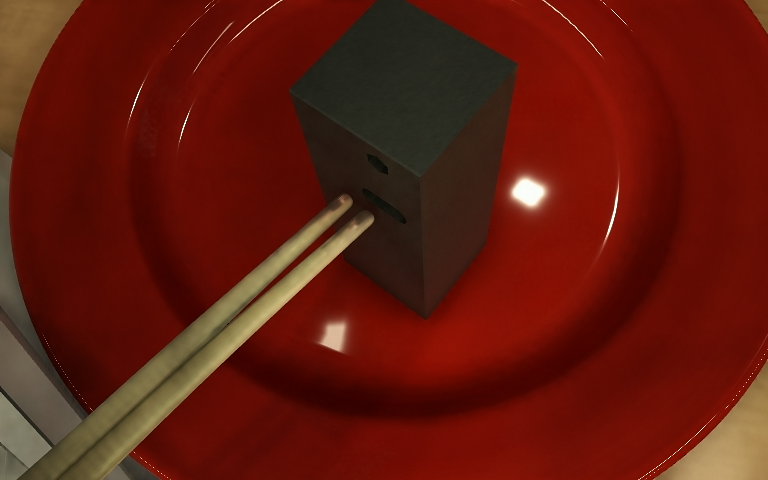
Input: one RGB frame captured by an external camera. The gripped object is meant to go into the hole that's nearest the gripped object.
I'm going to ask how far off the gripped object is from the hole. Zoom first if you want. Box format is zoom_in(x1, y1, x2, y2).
zoom_in(200, 140, 400, 340)
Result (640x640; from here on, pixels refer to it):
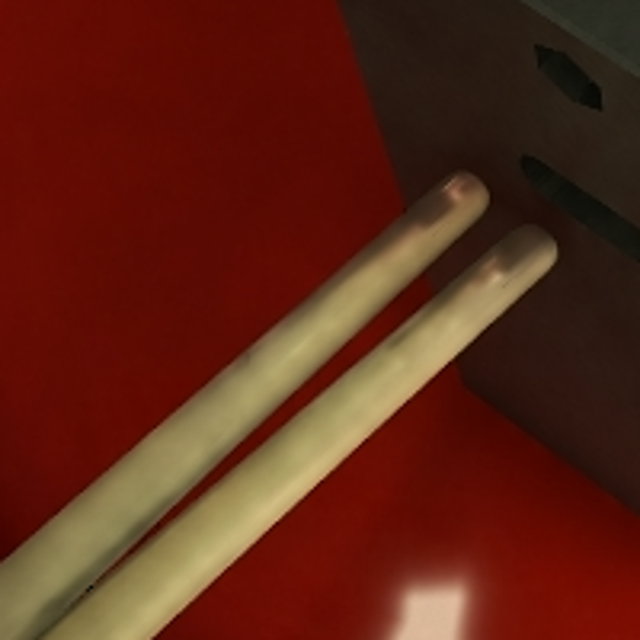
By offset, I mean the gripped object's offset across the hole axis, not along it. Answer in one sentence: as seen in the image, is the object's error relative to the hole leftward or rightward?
Its error is leftward.
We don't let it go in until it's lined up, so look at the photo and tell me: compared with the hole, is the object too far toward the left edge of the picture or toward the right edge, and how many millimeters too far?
Toward the left edge, 4.4 mm
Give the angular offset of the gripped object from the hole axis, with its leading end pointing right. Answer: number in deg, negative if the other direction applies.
5.9
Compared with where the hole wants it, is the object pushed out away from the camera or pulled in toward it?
Pushed out
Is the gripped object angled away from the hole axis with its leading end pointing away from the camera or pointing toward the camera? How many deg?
6.6° away
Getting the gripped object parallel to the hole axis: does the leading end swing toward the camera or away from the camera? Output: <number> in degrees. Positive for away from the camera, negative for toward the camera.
-6.6
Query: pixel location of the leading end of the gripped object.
(511, 210)
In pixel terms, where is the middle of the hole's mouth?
(589, 211)
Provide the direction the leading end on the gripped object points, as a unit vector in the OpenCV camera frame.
[0.67, -0.64, 0.39]
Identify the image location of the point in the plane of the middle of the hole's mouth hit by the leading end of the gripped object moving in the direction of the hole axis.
(536, 181)
